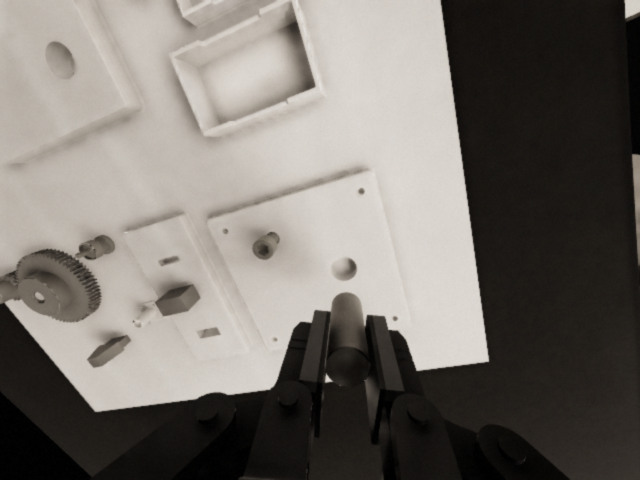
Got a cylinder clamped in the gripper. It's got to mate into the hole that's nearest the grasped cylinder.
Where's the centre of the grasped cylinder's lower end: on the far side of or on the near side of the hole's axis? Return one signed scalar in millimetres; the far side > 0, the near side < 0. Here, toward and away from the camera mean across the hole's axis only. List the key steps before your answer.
Leading end at x=346, y=305, hole at x=343, y=269
Gap along the axis ≈ 33.3 mm
Pushed straight in, it lands at x=348, y=275
Its miss has a component of 5.9 px to the far side
Scale that way ≈ 1.36 px/mm
Offset = 5.9 / 1.36 = 4.3 mm
Answer: 4.3
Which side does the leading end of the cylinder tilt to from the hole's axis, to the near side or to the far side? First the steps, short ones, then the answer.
If it were straight, the cylinder would be seen about 36° from end-on
It's seen about 25° from end-on
Its back end leans 36 - 25 = 11° to the near side, so its leading end points to the far side
Answer: far side
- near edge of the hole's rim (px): x=344, y=256
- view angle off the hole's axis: 28°
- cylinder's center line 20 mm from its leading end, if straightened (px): x=345, y=331
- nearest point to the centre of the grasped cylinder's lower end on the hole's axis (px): x=340, y=298
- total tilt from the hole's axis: 11°
